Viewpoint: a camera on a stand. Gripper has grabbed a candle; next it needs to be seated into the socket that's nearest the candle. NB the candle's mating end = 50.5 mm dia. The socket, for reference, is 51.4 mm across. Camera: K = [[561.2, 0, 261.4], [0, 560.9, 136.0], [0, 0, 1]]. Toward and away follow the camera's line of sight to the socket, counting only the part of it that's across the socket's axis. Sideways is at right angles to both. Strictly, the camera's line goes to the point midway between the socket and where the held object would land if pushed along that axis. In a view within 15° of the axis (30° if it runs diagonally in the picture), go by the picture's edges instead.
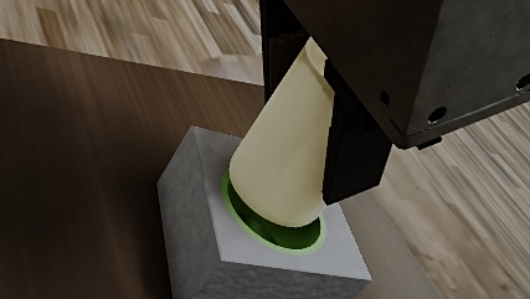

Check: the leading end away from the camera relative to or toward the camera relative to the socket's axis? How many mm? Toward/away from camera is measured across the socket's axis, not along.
Away, 7 mm

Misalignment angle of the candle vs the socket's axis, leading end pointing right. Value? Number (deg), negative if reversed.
1

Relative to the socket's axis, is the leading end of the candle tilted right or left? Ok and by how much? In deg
Right, 1 degree

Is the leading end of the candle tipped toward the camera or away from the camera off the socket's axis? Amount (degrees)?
Away, 1 degree

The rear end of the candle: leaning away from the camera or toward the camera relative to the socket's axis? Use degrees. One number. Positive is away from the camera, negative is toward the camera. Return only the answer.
-1

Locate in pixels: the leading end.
(273, 188)

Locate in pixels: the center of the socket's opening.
(275, 205)

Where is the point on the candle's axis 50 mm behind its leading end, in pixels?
(328, 113)

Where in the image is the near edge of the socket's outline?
(254, 232)

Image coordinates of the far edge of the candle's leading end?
(290, 167)

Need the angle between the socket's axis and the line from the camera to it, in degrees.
54 degrees

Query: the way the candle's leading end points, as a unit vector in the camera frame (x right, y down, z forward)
[-0.48, 0.71, 0.52]

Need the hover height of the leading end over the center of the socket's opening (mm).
2 mm

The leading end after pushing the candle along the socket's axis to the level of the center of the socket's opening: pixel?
(271, 190)

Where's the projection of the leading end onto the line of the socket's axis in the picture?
(277, 202)

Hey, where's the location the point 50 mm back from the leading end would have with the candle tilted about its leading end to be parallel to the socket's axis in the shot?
(329, 114)
